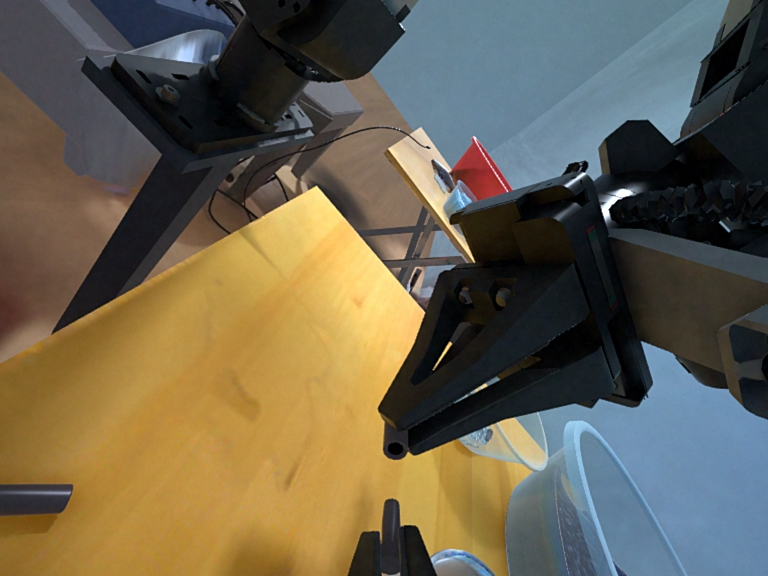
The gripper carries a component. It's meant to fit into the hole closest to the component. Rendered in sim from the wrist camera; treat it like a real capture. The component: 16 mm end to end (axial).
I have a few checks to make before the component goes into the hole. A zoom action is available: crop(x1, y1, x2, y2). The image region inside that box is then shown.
crop(260, 366, 470, 576)
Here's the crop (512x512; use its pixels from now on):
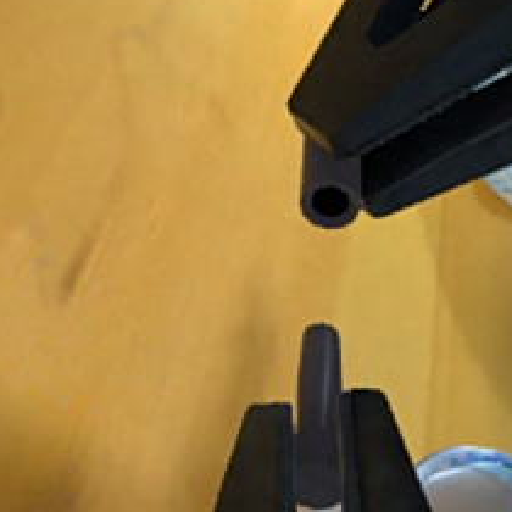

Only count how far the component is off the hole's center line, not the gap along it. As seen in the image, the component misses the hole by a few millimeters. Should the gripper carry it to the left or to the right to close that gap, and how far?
To the right, 1 mm

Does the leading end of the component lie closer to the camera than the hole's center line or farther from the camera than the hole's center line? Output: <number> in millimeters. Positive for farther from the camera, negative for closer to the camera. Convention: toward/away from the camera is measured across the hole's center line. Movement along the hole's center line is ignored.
3

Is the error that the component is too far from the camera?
Yes
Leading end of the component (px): x=321, y=337
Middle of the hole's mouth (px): x=330, y=205
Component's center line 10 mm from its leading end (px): x=318, y=424
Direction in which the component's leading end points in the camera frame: [0.05, -0.31, 0.95]
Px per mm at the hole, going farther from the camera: 5.9
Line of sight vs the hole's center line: 44 degrees
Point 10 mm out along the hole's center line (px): x=328, y=266
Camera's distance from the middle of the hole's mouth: 12.3 cm
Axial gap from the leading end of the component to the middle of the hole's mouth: 17 mm
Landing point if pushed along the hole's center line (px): x=324, y=223
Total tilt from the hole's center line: 0 degrees
